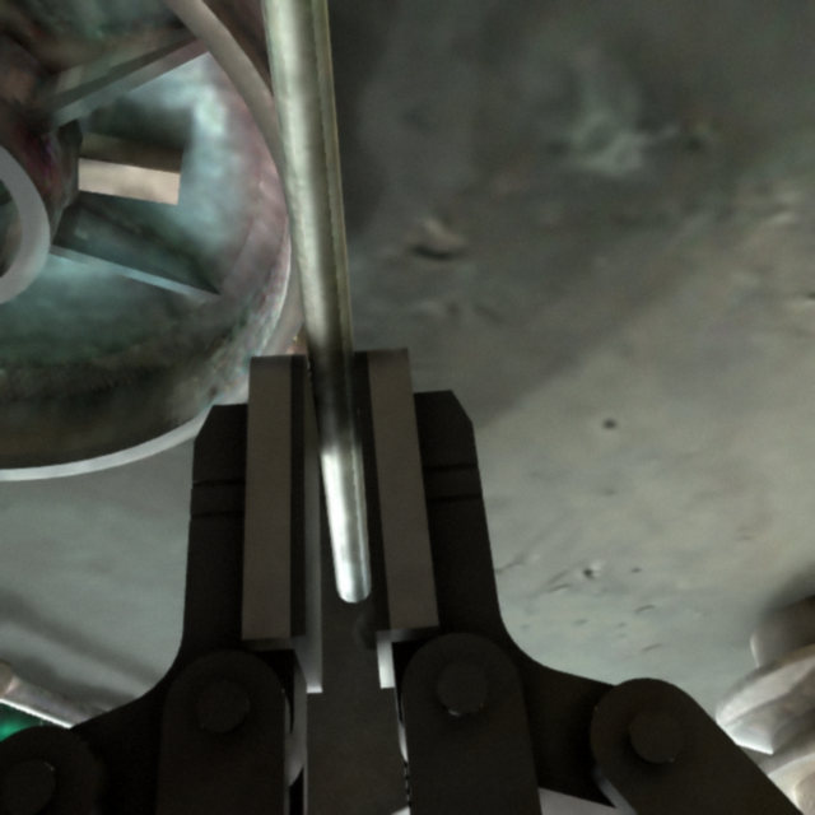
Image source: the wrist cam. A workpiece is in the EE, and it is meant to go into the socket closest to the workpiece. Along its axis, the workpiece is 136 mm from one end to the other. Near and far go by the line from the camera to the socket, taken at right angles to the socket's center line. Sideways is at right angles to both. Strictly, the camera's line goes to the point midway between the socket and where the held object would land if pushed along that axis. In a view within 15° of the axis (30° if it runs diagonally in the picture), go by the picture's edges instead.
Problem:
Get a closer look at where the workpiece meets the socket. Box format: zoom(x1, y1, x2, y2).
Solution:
zoom(260, 420, 530, 690)
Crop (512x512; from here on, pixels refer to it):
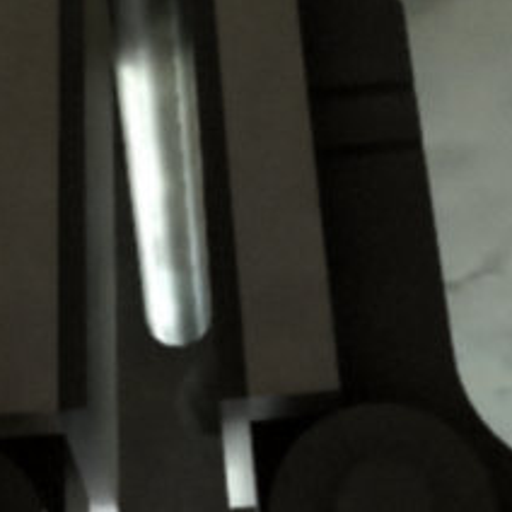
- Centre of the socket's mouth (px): (218, 395)
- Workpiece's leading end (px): (179, 317)
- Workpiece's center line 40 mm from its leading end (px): (151, 49)
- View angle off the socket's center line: 28°
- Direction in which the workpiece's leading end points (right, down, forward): [0.01, 0.64, 0.77]
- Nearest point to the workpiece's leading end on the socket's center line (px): (177, 302)
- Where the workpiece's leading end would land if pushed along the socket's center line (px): (220, 410)
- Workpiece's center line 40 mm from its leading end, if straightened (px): (67, 66)

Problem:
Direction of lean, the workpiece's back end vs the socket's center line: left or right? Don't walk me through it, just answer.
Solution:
Right

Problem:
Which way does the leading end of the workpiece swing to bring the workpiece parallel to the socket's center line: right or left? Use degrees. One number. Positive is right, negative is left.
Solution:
+9

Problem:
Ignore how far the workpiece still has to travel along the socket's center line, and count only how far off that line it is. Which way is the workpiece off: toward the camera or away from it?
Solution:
Toward the camera, 1.5 mm.

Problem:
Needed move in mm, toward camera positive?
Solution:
-1.5 mm
